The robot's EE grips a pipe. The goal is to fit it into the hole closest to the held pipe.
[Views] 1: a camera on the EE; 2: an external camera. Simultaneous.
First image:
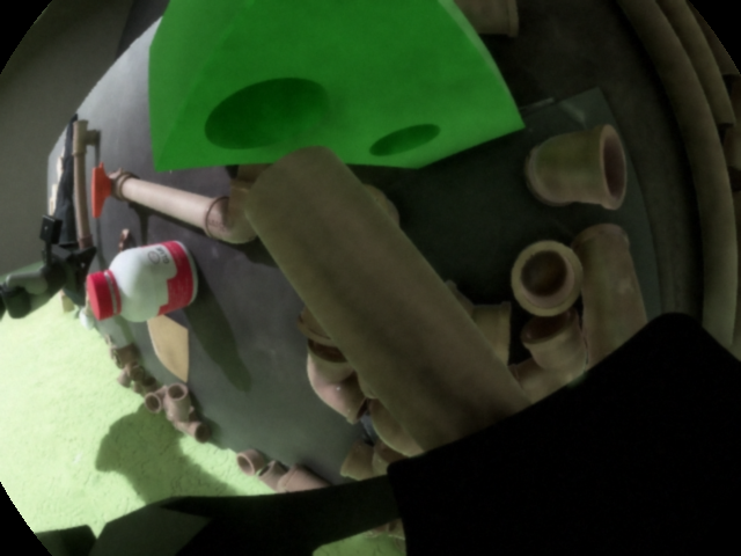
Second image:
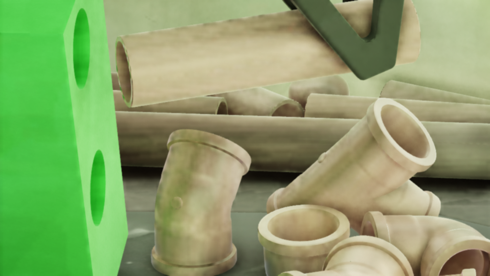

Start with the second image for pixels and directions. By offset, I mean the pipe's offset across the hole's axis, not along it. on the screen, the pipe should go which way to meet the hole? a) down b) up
b
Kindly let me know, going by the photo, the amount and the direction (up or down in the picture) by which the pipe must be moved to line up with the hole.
Up, 8.0 mm
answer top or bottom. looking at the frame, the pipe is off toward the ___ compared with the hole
bottom
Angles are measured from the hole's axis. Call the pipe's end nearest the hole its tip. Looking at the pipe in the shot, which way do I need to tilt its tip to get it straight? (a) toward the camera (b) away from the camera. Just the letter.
b
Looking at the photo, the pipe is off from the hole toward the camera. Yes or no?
Yes
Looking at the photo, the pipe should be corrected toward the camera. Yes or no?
No
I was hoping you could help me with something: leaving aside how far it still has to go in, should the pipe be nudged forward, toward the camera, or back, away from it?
back
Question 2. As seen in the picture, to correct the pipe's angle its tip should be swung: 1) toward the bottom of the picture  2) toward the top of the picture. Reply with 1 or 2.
2
